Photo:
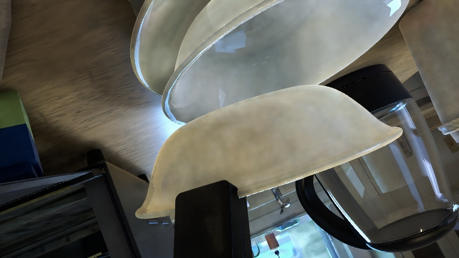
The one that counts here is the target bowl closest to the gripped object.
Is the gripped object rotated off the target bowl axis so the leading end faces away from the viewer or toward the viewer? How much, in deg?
9° toward

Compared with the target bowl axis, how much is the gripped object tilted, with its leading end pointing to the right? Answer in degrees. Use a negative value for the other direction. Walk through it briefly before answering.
Leading end at x=243, y=109
30 mm back along its center line: x=261, y=161
If it were straight, that would be at x=266, y=159
The difference has a component of 6.8 px to the left
At about 1.89 px/mm, that's 6.8 / 1.89 = 3.6 mm
Its back end leans asin(3.6 / 30) = 7° that way, so its leading end points to the right
So: +7

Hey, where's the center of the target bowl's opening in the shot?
x=283, y=68

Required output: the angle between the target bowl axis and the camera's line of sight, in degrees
71

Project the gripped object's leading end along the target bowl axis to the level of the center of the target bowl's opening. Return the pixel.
x=235, y=90
